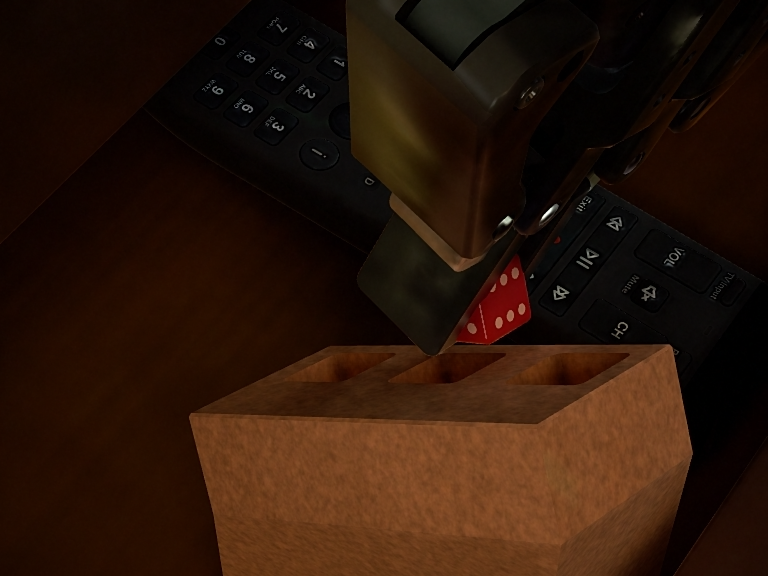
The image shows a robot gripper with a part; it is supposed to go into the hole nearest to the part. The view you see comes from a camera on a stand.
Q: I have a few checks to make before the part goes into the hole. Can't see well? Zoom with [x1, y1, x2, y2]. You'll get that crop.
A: [350, 150, 750, 550]
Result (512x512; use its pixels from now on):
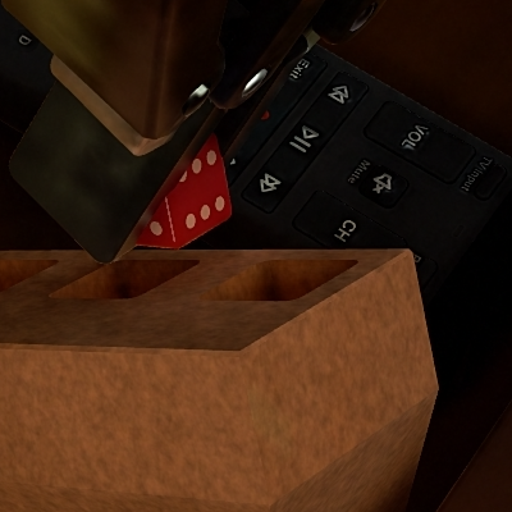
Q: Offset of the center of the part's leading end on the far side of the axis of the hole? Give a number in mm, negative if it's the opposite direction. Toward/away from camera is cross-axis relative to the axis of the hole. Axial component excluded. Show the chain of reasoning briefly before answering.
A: Leading end at (171, 232), hole at (124, 278)
Gap along the axis ≈ 5.8 mm
Pushed straight in, it lands at (179, 270)
Its miss has a component of 3.1 px closer to the camera
Scale that way ≈ 1.73 px/mm
Offset = 3.1 / 1.73 = 1.8 mm
Answer: -1.8
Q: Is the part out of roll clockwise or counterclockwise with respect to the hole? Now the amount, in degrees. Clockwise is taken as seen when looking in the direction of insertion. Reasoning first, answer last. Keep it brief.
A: Across its leading end, its midline runs from (134, 228) to (209, 235)
Matched to the hole, that would run from (133, 229) to (209, 235)
So it's rolled about 1° clockwise
Answer: 1° clockwise
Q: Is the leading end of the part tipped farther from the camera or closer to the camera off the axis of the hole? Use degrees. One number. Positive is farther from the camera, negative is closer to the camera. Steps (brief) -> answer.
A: If it were straight, the part would be seen about 76° from end-on
It's seen about 71° from end-on
Its tail end leans 76 - 71 = 5° closer to the camera, so its leading end points farther from the camera
Answer: 5
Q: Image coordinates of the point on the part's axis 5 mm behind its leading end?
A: (165, 199)
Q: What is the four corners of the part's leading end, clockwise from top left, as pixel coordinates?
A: (104, 246), (162, 211), (237, 217), (180, 253)
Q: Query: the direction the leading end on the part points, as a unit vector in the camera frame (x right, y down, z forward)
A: [0.19, 0.94, 0.29]
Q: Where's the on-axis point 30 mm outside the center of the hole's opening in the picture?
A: (81, 80)
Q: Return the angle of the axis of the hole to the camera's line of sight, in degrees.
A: 75
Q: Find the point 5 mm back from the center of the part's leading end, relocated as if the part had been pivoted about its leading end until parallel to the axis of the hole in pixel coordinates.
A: (164, 199)
